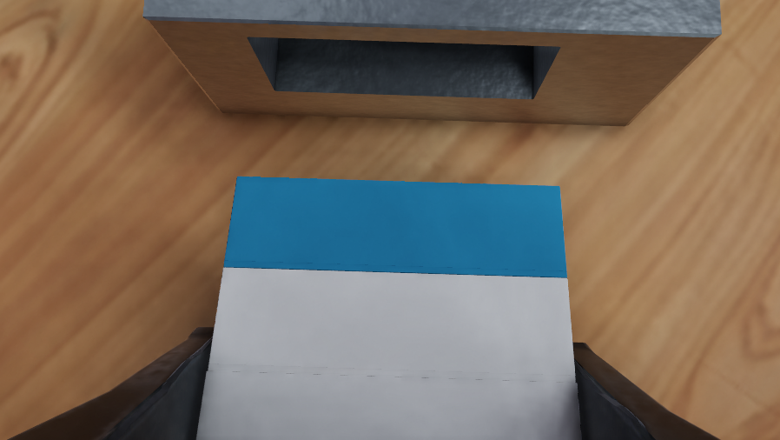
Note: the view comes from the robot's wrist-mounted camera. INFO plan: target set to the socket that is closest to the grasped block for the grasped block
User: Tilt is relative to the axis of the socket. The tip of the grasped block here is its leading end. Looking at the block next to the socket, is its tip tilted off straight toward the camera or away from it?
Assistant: Its tip is tilted off away from the camera.

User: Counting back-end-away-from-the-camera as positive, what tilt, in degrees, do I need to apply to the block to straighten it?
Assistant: 15.8 degrees

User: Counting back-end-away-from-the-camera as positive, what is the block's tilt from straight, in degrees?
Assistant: -15.8 degrees

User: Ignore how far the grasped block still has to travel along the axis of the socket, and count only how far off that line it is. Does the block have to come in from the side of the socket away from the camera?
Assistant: No
